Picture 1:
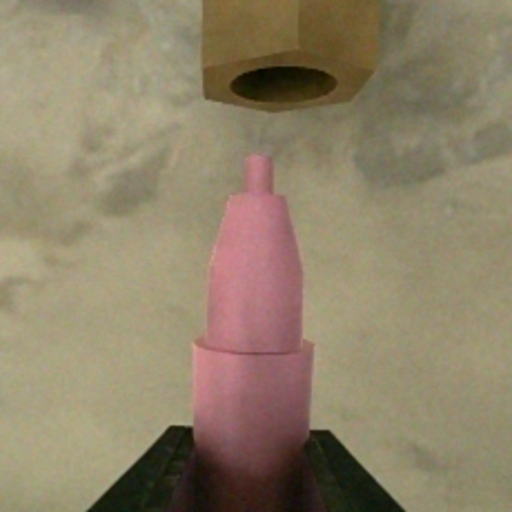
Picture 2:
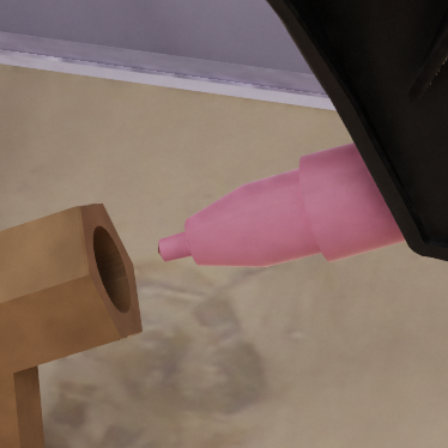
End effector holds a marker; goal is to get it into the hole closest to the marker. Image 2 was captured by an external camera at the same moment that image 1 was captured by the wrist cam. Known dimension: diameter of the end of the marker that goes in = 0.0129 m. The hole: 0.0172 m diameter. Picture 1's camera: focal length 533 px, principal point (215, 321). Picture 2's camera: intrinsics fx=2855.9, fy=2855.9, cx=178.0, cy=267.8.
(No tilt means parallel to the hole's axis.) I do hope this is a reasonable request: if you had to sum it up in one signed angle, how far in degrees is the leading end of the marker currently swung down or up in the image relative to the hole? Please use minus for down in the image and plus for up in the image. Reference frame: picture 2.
+3°
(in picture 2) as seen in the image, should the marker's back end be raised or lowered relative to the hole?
it should be raised.
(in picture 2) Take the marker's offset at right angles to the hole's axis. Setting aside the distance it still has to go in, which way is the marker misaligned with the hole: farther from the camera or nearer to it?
Nearer
